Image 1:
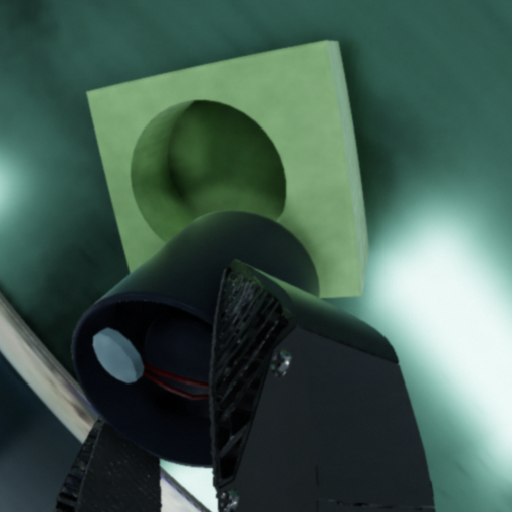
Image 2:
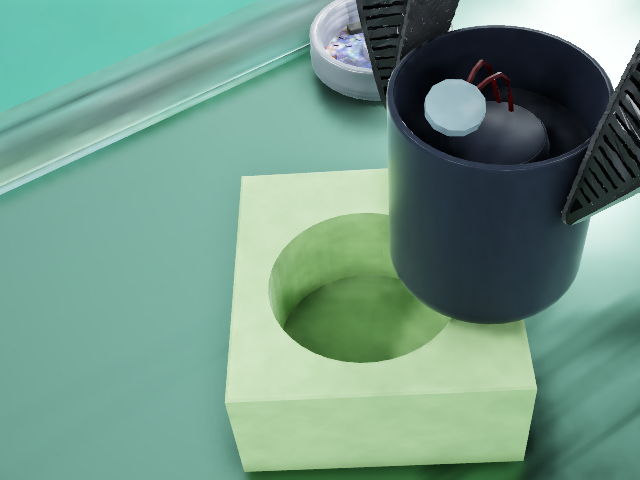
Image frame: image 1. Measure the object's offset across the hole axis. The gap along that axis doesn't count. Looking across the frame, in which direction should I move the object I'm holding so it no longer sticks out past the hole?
To the left.
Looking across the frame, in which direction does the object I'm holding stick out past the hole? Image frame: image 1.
To the right.
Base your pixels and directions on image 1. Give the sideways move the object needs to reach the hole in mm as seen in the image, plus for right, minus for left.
-17.5 mm
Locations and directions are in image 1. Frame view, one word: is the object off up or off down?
down
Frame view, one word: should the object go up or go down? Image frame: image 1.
up
